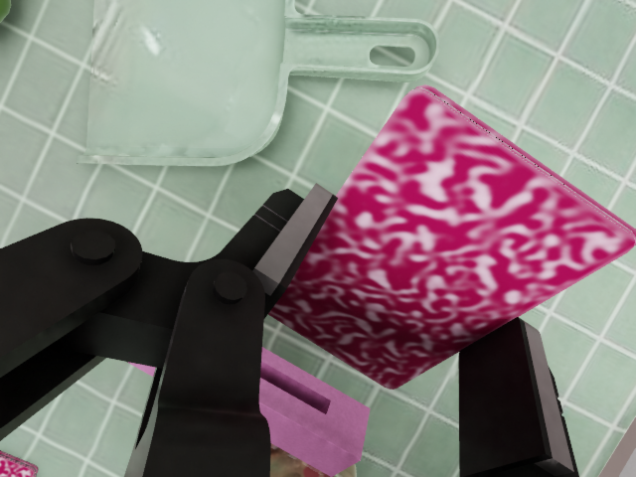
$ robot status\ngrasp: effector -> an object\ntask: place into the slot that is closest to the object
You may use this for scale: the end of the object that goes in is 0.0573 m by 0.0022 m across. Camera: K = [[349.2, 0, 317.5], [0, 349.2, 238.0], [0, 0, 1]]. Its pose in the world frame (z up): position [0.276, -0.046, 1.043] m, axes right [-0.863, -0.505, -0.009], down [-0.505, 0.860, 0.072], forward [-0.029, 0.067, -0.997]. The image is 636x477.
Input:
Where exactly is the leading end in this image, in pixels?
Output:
[326, 348]
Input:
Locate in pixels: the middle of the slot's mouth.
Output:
[274, 376]
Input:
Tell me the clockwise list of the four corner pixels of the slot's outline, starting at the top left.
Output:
[222, 338], [330, 400], [326, 415], [214, 351]
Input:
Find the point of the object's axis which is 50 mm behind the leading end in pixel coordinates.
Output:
[413, 270]
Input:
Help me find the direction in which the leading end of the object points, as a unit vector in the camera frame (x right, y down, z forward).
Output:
[-0.45, 0.62, 0.64]
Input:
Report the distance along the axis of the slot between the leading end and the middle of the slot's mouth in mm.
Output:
58 mm
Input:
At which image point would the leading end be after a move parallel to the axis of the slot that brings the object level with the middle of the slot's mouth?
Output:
[272, 408]
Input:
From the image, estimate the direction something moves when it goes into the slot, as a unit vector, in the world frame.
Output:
[0.00, 0.83, -0.56]
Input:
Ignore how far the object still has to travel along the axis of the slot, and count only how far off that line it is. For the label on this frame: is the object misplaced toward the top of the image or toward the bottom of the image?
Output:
Bottom
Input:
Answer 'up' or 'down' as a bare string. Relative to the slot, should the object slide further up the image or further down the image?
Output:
up
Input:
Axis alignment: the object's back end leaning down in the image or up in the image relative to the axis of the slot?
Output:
Down
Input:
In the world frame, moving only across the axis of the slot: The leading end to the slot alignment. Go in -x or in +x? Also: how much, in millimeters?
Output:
+x, 6 mm
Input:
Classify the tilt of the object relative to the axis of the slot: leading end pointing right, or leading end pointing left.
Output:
Left
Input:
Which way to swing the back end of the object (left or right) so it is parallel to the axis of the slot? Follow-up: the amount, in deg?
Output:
Left, 3°
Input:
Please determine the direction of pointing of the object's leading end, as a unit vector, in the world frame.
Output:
[0.06, 0.81, -0.59]
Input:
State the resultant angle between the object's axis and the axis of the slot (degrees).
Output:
4°
